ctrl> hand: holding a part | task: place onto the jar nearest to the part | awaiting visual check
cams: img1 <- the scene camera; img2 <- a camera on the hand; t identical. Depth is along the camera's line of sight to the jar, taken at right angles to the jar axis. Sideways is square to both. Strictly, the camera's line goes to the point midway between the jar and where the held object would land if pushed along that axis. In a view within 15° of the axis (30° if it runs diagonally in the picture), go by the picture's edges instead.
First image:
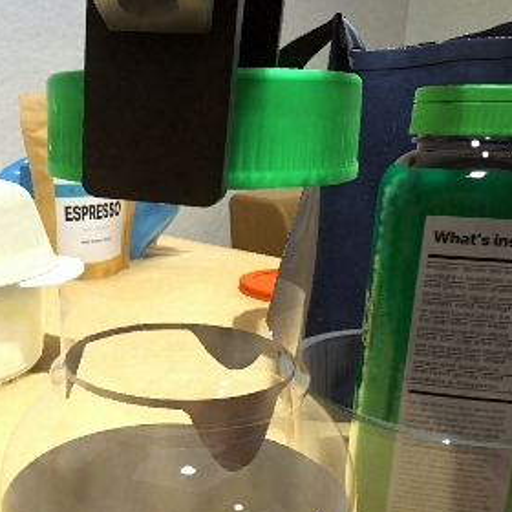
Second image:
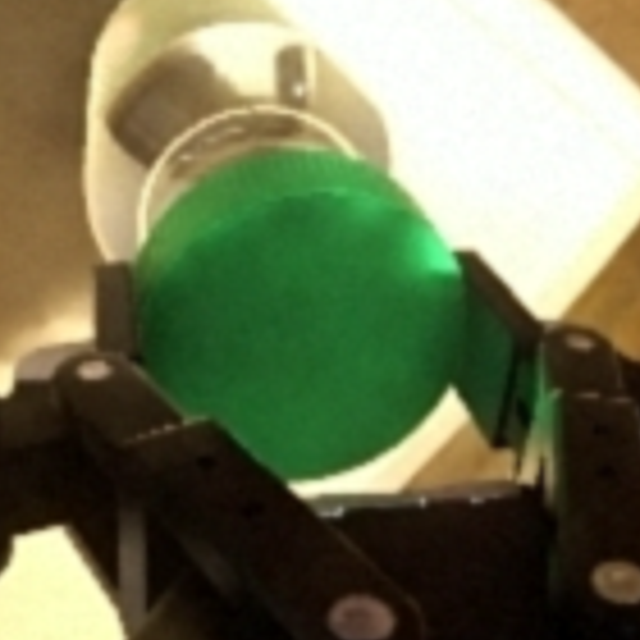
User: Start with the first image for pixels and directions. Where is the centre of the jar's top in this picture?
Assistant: (179, 364)
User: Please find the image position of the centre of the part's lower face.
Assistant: (200, 172)
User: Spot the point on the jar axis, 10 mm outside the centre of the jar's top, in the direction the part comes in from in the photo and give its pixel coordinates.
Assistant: (180, 320)
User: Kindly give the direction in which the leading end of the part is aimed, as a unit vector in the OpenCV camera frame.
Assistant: [-0.01, 0.94, 0.34]
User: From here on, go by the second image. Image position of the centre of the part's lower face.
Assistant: (289, 302)
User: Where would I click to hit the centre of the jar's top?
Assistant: (260, 228)
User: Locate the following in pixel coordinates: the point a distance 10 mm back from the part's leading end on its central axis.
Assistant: (300, 330)
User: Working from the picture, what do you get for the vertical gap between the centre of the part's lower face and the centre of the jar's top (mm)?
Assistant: 40.4
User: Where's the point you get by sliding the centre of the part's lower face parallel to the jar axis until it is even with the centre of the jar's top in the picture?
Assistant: (257, 215)
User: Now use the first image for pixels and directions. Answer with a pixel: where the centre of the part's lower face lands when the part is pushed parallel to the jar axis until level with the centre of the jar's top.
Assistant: (194, 364)
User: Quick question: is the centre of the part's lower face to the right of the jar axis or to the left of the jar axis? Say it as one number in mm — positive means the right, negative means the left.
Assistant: 3.3
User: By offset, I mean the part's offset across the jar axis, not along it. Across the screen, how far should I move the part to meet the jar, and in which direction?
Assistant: 3.3 mm to the left
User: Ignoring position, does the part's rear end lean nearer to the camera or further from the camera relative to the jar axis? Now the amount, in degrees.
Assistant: 1 degree nearer
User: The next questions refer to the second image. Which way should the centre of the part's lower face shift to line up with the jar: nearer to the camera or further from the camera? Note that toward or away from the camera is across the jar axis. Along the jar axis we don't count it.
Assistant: further
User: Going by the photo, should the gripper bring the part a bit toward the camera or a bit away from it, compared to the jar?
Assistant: A bit away from the camera, 3.3 mm.
